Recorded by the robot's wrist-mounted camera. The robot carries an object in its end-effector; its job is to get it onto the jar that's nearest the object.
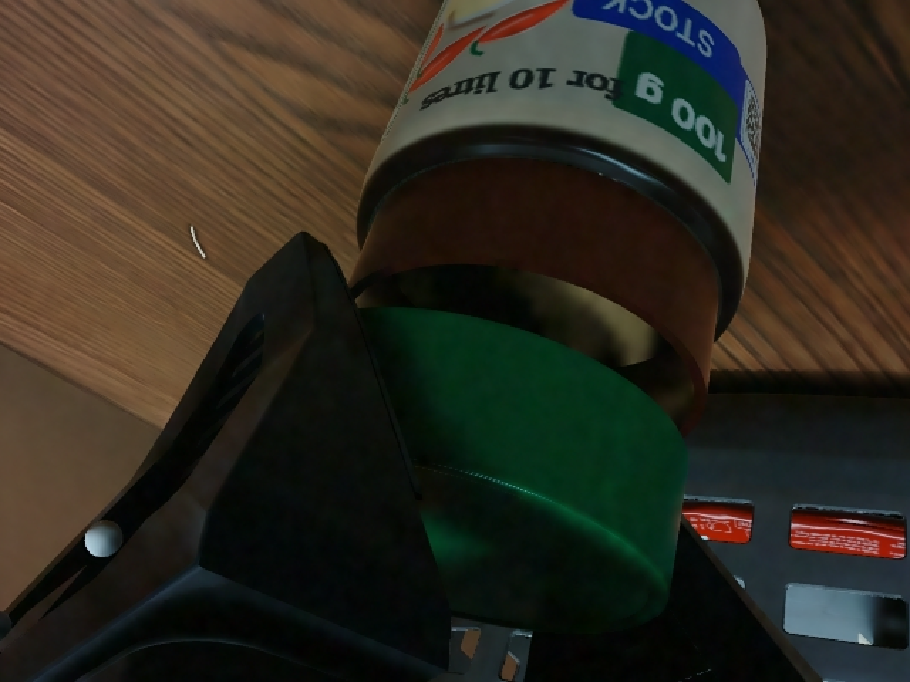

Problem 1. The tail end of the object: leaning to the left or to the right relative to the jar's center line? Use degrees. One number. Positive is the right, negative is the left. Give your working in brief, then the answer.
Leading end at (470, 432)
20 mm back along its center line: (437, 552)
If it were straight, that would be at (436, 552)
The difference has a component of 1.0 px to the right
At about 6.84 px/mm, that's 1.0 / 6.84 = 0.1 mm
Its tail end leans asin(0.1 / 20) = 0° that way
Answer: 0
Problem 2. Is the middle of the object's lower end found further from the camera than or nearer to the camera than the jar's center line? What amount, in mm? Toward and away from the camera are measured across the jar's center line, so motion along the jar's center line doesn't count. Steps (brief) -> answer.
Leading end at (470, 432), jar at (513, 376)
Gap along the axis ≈ 9.0 mm
Pushed straight on, it lands at (483, 384)
Its miss has a component of 15.9 px further from the camera
Scale that way ≈ 3.03 px/mm
Offset = 15.9 / 3.03 = 5.2 mm
Answer: 5.2 mm further
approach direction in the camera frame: [0.25, -0.82, 0.51]
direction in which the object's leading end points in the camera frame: [0.25, -0.82, 0.51]
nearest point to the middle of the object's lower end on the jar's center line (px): (500, 426)
